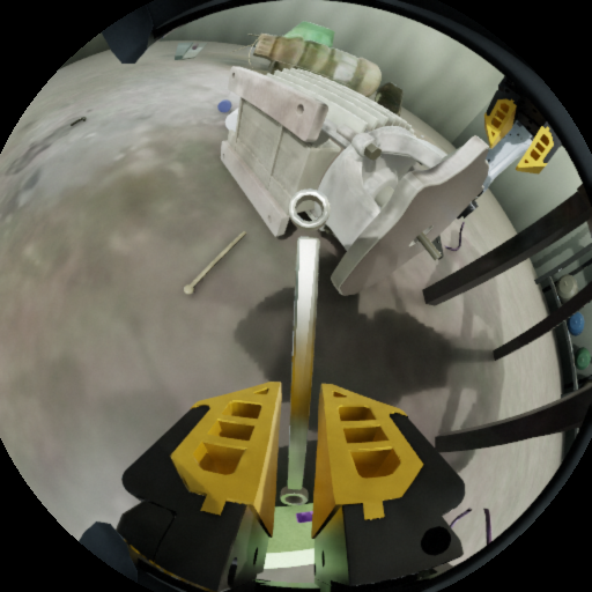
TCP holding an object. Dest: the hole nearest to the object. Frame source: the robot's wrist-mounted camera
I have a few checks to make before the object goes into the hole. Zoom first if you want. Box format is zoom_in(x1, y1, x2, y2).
zoom_in(240, 420, 360, 540)
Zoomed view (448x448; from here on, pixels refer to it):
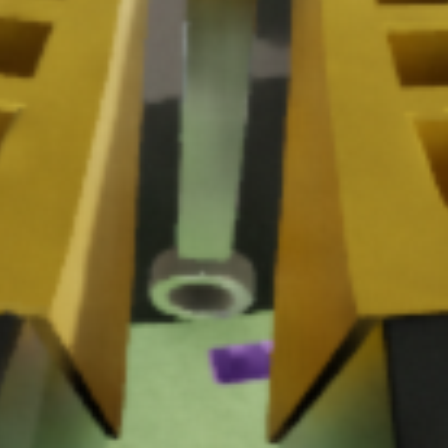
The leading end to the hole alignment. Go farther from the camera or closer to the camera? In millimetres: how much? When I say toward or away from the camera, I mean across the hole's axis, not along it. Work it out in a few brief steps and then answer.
Leading end at (200, 306), hole at (264, 360)
Gap along the axis ≈ 10.6 mm
Pushed straight in, it lands at (197, 333)
Its miss has a component of 19.4 px farther from the camera
Scale that way ≈ 4.48 px/mm
Offset = 19.4 / 4.48 = 4.3 mm
So: Closer, 4.3 mm
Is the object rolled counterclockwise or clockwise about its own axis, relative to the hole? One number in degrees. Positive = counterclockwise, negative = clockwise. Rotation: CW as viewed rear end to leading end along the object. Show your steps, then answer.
Across its leading end, its midline runs from (171, 304) to (228, 307)
Matched to the hole, that would run from (171, 309) to (228, 303)
So it's rolled about 12° clockwise
So: -12
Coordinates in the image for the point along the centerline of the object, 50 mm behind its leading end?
(213, 125)
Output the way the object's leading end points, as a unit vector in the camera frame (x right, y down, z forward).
[-0.04, 0.99, 0.13]
